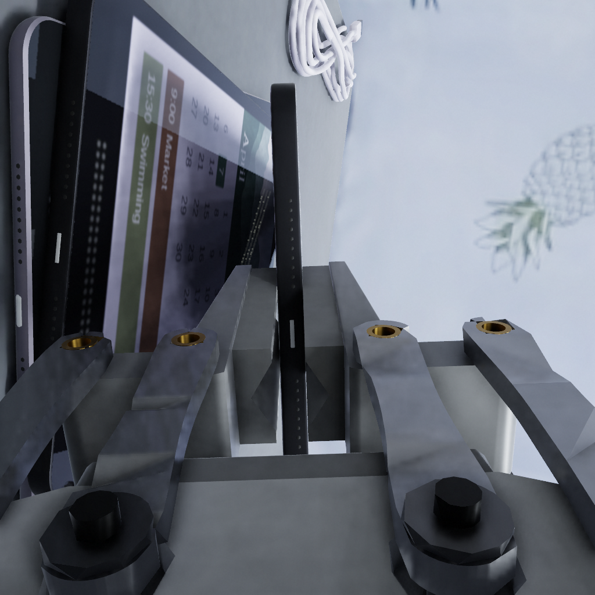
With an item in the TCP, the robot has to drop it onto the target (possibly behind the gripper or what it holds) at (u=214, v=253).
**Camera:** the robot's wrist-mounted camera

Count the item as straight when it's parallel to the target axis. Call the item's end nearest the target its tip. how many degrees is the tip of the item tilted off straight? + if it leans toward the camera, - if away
+11°
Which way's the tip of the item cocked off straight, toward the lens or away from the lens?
Toward
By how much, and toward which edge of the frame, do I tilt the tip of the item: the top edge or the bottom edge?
10° toward the top edge
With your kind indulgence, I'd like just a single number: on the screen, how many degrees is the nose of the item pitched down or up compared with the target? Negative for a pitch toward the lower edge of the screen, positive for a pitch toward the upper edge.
-10°
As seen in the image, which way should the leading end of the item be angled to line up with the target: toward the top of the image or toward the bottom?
top
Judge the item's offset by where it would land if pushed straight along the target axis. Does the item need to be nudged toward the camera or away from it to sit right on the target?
Toward it
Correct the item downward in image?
No
